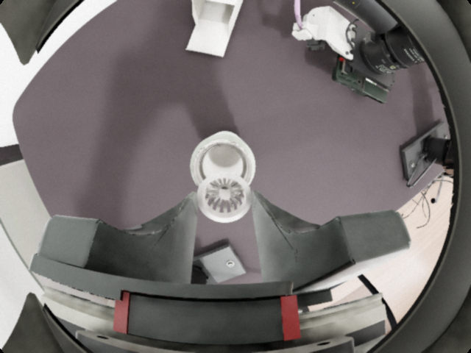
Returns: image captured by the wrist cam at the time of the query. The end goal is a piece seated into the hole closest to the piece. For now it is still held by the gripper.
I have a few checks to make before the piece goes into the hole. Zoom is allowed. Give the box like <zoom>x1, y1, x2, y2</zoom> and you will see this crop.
<zoom>140, 110, 280, 250</zoom>
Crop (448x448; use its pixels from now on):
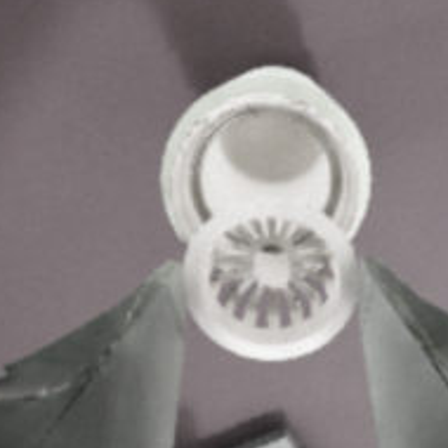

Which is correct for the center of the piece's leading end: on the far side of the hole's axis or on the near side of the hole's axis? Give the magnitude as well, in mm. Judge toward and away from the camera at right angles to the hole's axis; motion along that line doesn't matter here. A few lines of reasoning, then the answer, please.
Leading end at (272, 257), hole at (263, 195)
Gap along the axis ≈ 3.5 mm
Pushed straight in, it lands at (272, 253)
Its miss has a component of 57.1 px to the far side
Scale that way ≈ 3.66 px/mm
Offset = 57.1 / 3.66 = 15.6 mm
=> far side, 15.6 mm

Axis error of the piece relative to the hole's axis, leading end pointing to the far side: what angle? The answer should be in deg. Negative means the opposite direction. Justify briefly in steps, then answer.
If it were straight, the piece would be seen about 18° from end-on
It's seen about 22° from end-on
Its tail end leans 22 - 18 = 4° to the far side, so its leading end points to the near side
=> -4
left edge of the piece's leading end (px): (213, 251)
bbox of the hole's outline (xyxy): [173, 103, 354, 280]
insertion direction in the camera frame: [-0.03, -0.24, 0.97]
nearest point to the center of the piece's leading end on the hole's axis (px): (263, 197)
